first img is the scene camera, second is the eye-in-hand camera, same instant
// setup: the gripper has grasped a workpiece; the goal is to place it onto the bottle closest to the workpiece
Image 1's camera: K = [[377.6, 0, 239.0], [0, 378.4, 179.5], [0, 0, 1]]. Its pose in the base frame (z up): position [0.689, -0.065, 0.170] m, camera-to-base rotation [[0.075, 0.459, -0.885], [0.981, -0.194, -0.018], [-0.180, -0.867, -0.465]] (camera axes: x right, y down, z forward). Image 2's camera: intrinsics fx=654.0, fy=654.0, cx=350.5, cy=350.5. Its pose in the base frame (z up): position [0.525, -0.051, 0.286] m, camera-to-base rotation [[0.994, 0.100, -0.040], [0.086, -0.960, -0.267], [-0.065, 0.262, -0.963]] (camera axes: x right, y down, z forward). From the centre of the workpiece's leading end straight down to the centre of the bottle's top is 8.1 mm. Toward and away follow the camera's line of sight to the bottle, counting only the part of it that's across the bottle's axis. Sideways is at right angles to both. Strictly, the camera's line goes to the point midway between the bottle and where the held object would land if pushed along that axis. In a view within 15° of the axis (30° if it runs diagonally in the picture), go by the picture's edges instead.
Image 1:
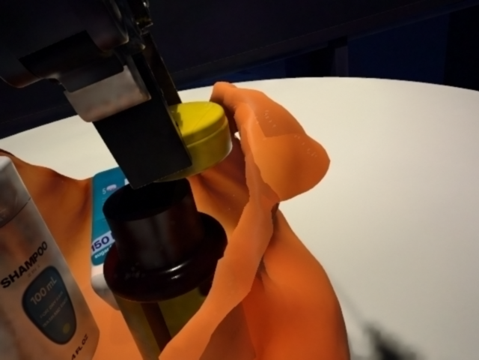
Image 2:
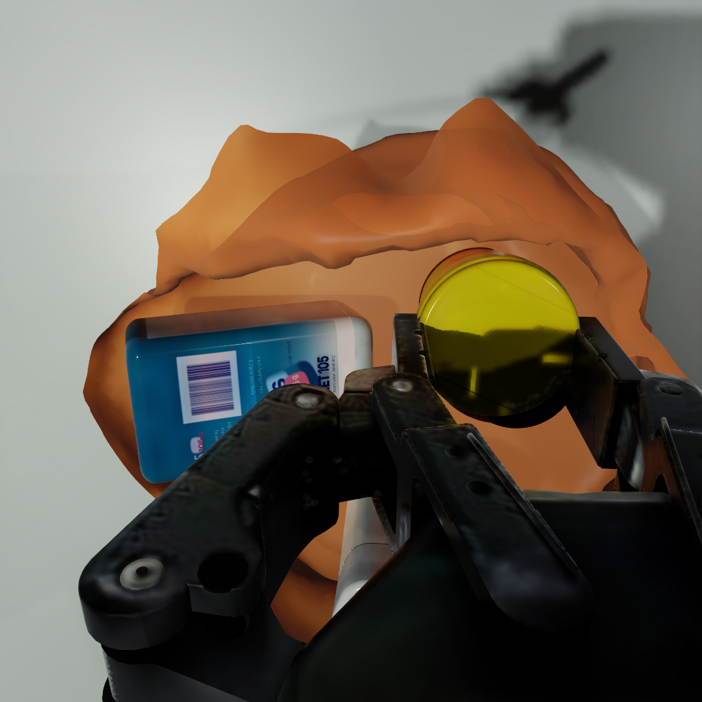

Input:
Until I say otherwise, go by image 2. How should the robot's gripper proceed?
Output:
Move the workpiece 18.4 mm further from the camera. Then guide it straight on.
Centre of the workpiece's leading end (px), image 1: (181,155)
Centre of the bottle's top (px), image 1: (146,195)
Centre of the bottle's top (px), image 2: (518,374)
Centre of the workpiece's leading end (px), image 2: (490,327)
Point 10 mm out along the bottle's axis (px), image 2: (525,385)
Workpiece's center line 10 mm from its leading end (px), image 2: (495,337)
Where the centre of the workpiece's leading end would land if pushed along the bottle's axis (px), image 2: (486,320)
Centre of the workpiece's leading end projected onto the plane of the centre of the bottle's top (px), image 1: (186,174)
